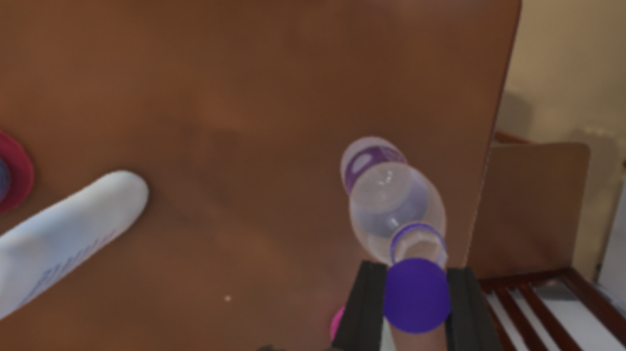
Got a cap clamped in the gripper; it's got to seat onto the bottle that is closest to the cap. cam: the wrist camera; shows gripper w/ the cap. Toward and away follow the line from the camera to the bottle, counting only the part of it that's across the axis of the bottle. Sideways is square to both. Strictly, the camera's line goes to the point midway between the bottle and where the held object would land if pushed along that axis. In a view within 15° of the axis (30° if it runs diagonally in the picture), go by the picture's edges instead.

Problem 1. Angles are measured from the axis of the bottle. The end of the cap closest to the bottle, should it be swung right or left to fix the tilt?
It should be swung left.
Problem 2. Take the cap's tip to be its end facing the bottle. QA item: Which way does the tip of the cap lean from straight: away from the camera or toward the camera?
The tip leans 5.6° away from the camera.
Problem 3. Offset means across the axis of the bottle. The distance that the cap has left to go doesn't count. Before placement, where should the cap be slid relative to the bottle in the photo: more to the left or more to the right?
It should be slid more to the right.
